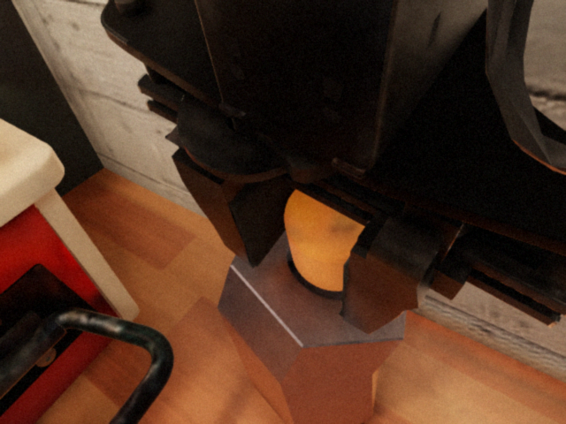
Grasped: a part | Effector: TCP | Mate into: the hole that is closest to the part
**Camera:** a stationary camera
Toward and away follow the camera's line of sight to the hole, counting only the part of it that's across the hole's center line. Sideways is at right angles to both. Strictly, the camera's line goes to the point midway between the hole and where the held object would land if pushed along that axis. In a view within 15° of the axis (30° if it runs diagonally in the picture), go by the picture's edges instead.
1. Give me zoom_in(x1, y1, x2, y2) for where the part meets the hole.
zoom_in(240, 160, 410, 330)
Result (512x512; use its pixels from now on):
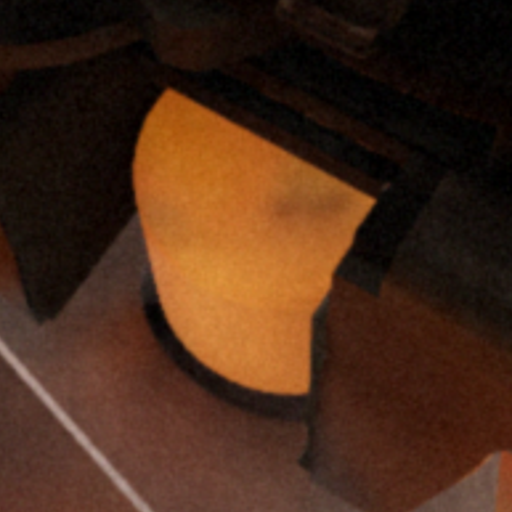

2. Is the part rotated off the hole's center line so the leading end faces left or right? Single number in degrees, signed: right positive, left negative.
11

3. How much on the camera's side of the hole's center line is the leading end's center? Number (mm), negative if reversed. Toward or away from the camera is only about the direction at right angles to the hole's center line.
-0.4

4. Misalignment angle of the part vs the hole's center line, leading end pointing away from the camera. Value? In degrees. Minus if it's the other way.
25

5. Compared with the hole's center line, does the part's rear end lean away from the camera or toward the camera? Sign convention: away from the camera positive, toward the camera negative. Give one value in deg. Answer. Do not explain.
-25
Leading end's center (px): (286, 273)
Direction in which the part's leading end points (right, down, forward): [0.11, 0.47, 0.88]
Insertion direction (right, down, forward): [-0.26, 0.69, 0.68]
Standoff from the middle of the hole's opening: 6.1 mm
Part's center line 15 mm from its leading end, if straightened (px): (339, 176)
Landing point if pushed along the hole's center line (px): (267, 309)
